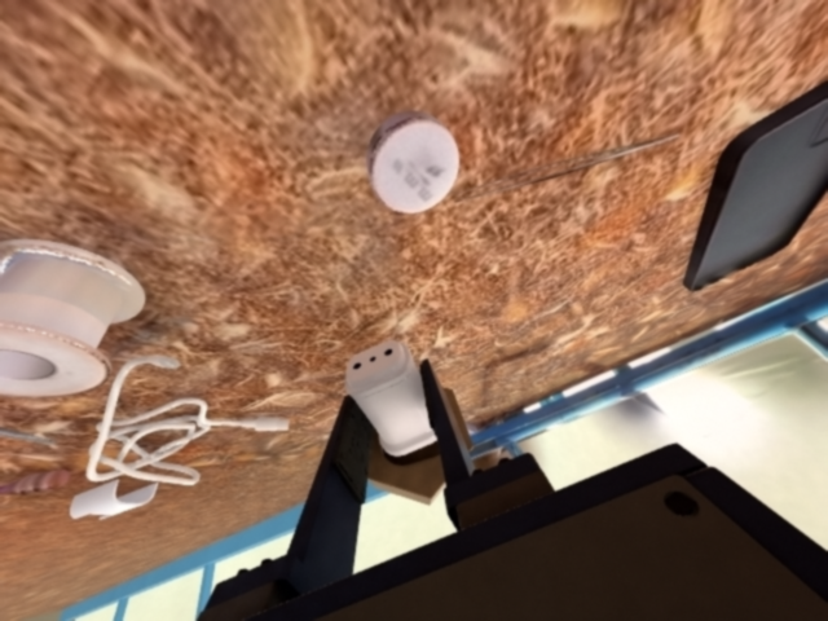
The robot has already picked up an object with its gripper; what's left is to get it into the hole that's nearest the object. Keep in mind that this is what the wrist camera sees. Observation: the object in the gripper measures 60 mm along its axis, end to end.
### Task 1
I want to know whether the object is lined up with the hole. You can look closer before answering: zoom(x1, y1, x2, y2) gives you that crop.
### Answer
zoom(300, 320, 470, 490)
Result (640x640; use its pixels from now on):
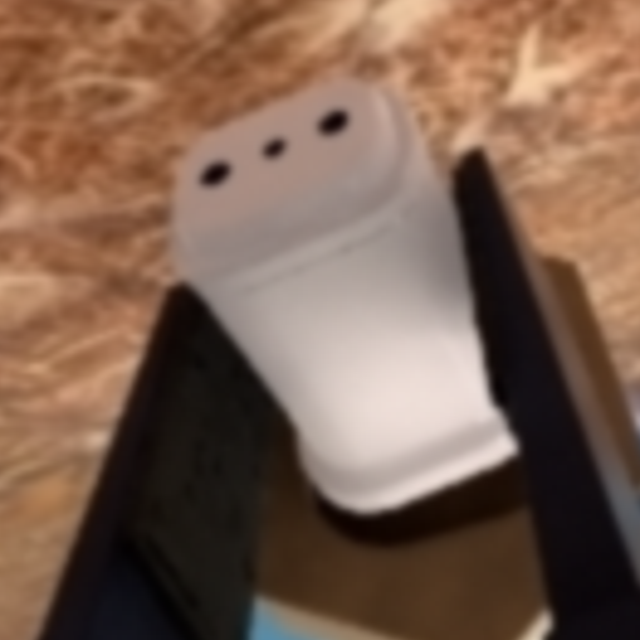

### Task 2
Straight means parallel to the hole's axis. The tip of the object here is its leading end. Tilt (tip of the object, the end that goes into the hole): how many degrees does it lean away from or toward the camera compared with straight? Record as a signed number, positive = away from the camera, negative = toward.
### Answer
-18.9°

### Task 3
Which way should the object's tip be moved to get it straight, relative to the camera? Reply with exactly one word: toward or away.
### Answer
away

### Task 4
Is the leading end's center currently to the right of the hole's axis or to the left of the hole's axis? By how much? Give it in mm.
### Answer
0.1 mm right

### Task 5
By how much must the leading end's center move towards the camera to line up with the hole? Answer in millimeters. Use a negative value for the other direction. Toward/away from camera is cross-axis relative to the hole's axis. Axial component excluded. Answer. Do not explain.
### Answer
-0.2
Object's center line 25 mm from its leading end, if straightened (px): (425, 341)
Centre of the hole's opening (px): (429, 412)
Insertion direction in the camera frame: [0.02, 0.64, 0.77]
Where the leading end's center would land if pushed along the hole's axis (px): (430, 413)
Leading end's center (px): (428, 395)
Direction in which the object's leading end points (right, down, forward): [0.36, 0.79, 0.50]

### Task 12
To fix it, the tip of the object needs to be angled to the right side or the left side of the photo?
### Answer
It needs to be angled to the left side.

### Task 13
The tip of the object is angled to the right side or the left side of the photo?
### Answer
It is angled to the right side.
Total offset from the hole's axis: 0.3 mm
